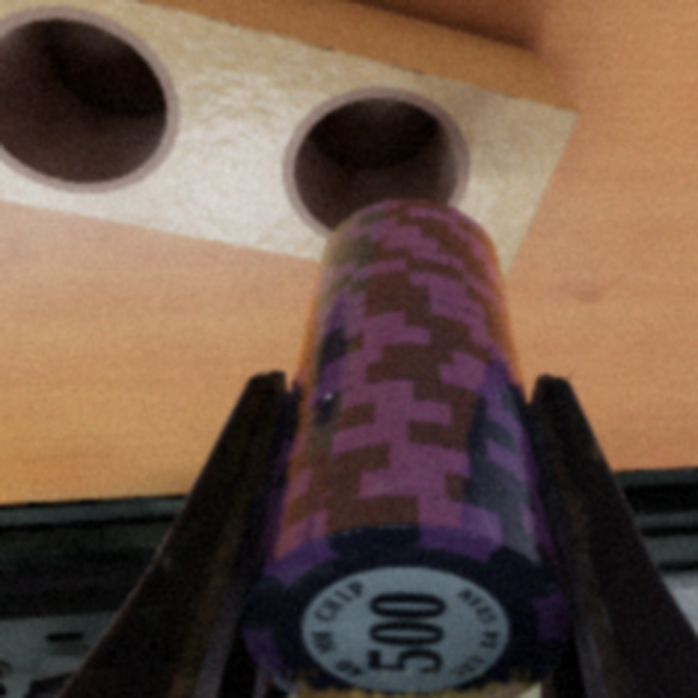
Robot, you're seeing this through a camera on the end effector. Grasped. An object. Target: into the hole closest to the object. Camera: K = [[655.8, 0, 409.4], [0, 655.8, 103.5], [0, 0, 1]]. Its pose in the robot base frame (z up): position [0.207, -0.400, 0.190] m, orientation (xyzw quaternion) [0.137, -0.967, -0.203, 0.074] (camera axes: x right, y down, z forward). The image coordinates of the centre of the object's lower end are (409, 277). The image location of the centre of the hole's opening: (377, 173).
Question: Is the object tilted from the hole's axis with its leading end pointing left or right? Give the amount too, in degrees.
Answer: Right, 5 deg

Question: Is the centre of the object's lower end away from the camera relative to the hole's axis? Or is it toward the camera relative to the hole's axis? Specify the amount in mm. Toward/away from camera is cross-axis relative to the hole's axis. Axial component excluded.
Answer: Away, 5.2 mm

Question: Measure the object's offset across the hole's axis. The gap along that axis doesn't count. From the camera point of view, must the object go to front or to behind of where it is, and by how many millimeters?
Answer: To front, 5.2 mm

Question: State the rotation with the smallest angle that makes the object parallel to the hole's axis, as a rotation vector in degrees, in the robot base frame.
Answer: [0, -6, 0]

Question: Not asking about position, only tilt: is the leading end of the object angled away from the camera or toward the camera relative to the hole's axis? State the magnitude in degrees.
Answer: Away, 2 deg

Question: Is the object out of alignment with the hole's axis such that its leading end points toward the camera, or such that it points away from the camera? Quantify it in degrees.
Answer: Away, 2 deg

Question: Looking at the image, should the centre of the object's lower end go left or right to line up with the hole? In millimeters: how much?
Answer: Left, 5.0 mm

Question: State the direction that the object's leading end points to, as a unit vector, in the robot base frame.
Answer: [-0.10, 0.00, -1.00]

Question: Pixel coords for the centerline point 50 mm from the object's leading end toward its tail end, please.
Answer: (407, 490)

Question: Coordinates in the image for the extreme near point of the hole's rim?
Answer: (368, 98)

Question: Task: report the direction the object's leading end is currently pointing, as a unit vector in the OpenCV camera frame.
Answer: [0.01, -0.39, 0.92]

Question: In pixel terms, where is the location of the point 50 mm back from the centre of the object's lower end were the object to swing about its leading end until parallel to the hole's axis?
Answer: (439, 495)

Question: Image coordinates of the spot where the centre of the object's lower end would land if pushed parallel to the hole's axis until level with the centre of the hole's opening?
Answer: (397, 187)
